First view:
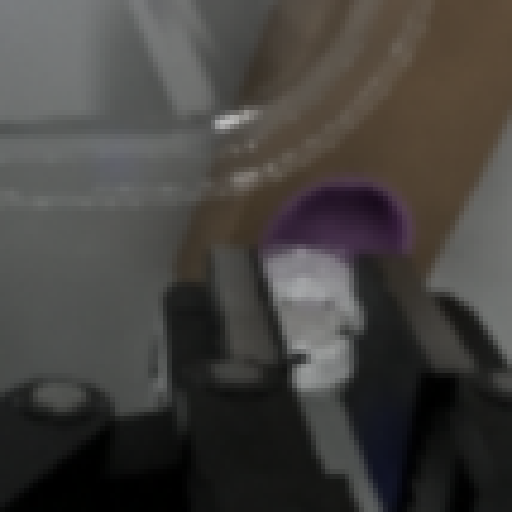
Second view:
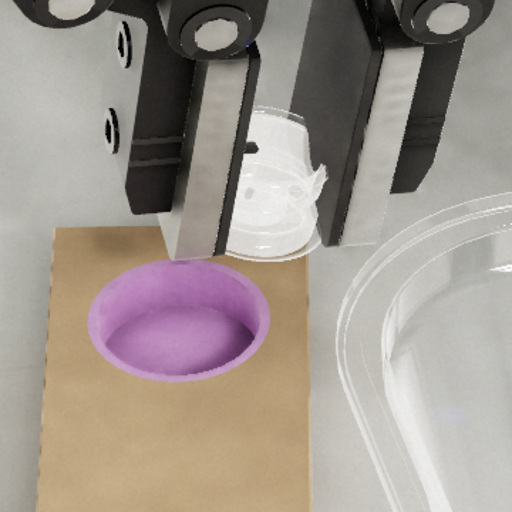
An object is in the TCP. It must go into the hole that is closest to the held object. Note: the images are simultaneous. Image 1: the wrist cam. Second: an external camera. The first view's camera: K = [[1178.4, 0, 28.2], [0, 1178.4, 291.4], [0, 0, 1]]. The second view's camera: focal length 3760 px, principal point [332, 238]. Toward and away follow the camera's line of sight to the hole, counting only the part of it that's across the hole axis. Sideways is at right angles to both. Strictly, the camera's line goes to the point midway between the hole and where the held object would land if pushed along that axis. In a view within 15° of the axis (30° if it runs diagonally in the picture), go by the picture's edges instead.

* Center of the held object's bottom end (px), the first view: [301, 294]
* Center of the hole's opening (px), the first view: [336, 246]
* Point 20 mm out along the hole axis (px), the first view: [377, 318]
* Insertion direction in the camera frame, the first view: [-0.07, -0.53, 0.84]
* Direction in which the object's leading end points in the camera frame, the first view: [0.14, -0.58, 0.80]
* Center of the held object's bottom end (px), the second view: [251, 222]
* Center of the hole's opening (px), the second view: [178, 319]
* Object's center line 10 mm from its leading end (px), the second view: [264, 157]
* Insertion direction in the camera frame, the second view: [0.01, 0.75, 0.66]
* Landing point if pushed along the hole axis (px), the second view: [254, 312]
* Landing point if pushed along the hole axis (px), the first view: [274, 240]
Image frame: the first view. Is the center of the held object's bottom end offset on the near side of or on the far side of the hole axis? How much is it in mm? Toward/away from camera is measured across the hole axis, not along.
6.3 mm to the near side
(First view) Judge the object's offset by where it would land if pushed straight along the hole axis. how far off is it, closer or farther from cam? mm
closer, 6.3 mm
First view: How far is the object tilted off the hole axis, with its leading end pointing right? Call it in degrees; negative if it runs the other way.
12
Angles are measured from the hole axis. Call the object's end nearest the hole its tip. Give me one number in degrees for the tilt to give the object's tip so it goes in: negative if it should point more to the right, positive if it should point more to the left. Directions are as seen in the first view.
+12°
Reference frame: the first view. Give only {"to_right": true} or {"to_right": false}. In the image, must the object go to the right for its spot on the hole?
{"to_right": true}
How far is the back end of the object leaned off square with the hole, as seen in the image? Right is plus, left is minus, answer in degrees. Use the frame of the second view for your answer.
11°
